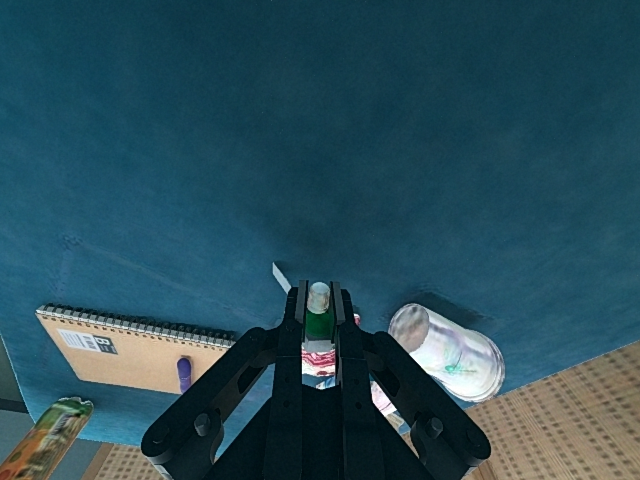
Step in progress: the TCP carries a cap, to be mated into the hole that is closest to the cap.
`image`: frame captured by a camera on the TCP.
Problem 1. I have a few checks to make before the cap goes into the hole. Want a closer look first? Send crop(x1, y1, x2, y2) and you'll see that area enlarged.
crop(260, 260, 360, 360)
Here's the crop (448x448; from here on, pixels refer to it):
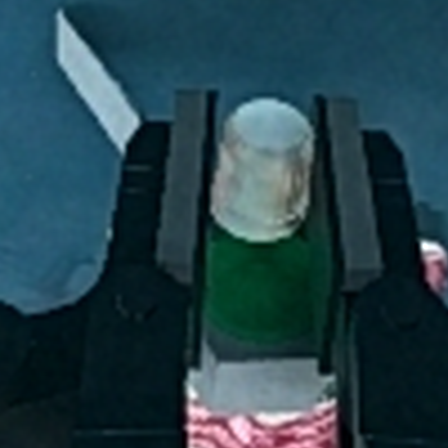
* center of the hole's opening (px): (264, 277)
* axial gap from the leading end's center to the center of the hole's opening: 6.6 mm

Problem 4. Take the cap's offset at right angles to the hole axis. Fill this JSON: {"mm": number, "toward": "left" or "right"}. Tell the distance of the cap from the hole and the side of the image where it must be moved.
{"mm": 3.0, "toward": "right"}

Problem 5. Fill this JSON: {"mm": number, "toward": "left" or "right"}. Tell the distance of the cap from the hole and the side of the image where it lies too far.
{"mm": 3.0, "toward": "left"}
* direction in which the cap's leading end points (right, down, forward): [-0.12, 0.86, 0.49]
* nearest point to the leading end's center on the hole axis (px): (268, 252)

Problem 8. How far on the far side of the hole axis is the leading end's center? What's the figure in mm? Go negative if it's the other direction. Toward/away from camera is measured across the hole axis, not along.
8.9

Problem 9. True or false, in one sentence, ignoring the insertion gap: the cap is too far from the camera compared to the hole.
True, it is too far from the camera.

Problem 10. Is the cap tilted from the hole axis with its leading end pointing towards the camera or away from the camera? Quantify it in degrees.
towards, 5°

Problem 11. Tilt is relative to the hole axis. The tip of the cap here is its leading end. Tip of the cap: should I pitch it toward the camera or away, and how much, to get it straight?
Away, 5°
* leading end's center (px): (258, 204)
